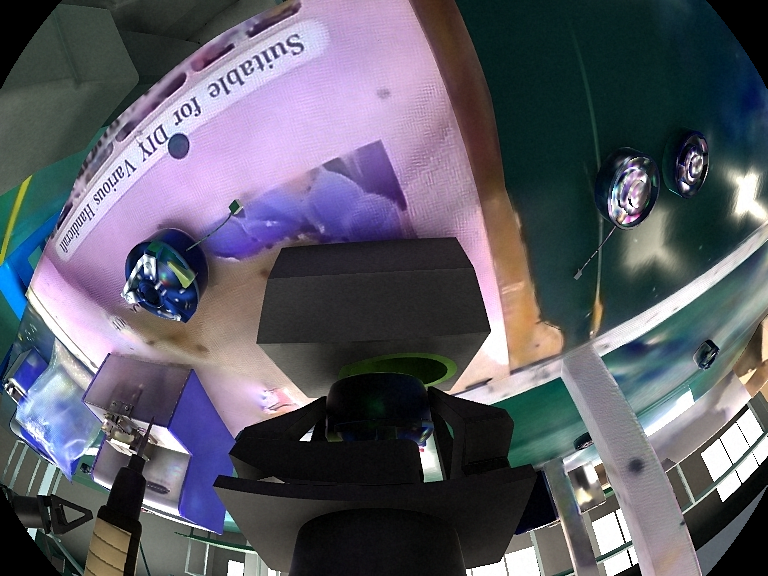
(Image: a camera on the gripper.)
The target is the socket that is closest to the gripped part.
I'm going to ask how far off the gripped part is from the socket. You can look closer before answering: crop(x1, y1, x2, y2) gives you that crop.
crop(260, 290, 500, 530)
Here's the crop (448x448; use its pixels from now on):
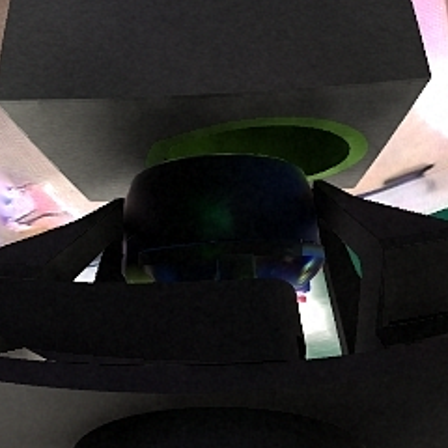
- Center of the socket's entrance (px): (257, 160)
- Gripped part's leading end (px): (218, 177)
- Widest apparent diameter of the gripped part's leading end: 168 px
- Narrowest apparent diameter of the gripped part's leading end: 45 px
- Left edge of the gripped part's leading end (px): (134, 180)
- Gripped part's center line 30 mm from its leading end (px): (223, 265)
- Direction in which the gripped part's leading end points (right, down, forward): [-0.06, -0.83, 0.56]
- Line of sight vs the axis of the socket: 72°
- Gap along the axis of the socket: 7.3 mm
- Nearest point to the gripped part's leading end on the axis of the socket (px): (259, 180)
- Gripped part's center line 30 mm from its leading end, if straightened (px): (223, 265)
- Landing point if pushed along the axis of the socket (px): (217, 156)
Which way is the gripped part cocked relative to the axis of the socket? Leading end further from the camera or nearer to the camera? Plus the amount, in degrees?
Nearer, 1°
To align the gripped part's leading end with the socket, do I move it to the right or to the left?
Right
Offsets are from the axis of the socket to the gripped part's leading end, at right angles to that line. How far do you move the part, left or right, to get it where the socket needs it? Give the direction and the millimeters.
13.7 mm right
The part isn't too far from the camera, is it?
No, it isn't.
